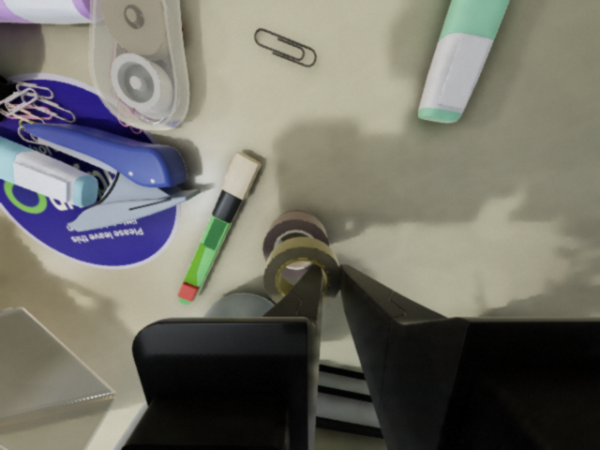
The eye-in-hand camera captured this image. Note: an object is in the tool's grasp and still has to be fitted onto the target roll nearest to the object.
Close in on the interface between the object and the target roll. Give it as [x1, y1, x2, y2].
[230, 180, 370, 320]
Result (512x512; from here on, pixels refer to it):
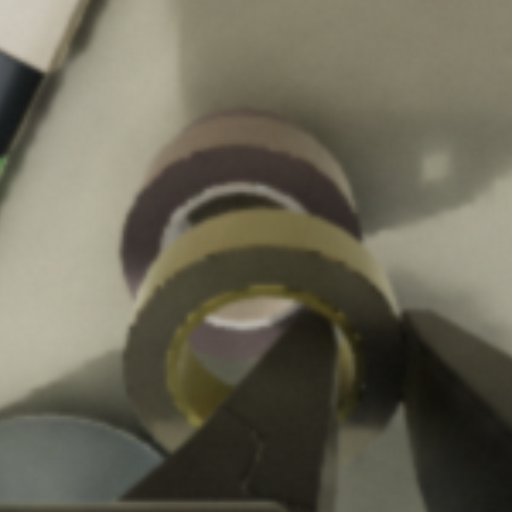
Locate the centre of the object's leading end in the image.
[265, 325]
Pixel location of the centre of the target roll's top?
[242, 259]
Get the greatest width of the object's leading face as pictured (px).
260
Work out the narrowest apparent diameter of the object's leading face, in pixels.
222
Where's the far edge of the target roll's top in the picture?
[241, 361]
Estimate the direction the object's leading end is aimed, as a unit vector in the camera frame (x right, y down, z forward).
[0.00, -0.37, 0.93]
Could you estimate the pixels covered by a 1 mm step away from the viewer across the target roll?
5.2
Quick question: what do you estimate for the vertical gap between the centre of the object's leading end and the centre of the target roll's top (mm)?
19.3
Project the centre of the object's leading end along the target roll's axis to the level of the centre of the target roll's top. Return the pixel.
[264, 259]
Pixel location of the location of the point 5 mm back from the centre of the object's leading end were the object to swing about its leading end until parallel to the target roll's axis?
[265, 346]
